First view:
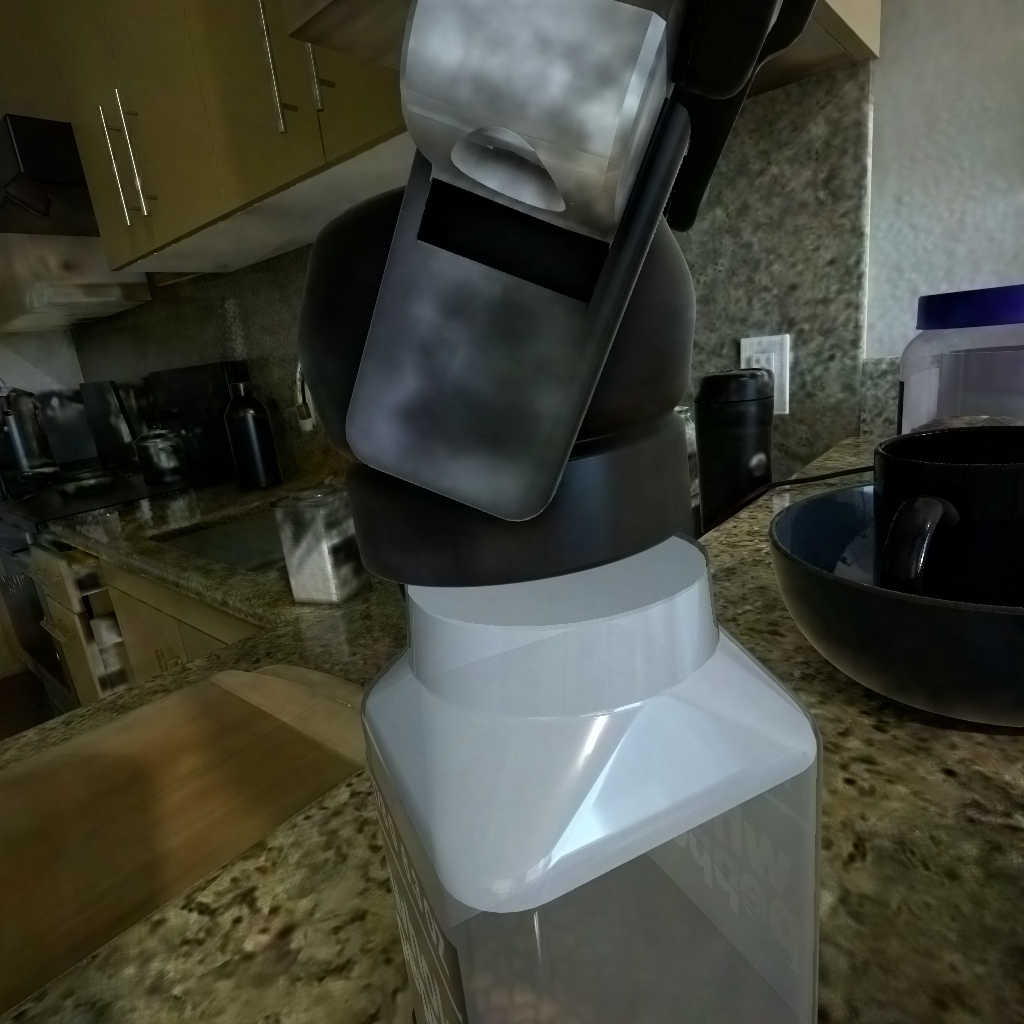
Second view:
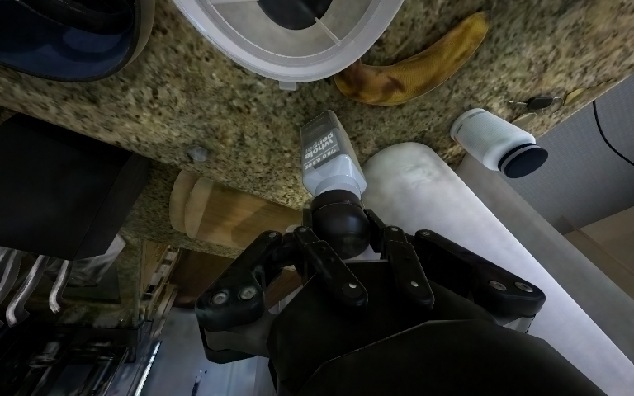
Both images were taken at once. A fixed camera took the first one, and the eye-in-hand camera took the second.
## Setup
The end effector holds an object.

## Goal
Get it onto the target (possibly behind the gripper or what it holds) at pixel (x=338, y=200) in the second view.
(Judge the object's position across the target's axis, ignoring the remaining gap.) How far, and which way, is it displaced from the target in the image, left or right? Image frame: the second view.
5 mm left
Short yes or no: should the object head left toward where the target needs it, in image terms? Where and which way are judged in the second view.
No
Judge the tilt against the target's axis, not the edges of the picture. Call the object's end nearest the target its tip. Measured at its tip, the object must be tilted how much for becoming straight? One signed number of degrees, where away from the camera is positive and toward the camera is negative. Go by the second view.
+2.4°
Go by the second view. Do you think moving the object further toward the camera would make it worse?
No
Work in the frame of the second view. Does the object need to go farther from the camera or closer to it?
Closer to the camera, by 3 mm.
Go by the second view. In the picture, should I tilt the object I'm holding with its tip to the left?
Yes
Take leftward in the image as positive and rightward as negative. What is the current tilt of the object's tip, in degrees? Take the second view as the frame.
-1.5°
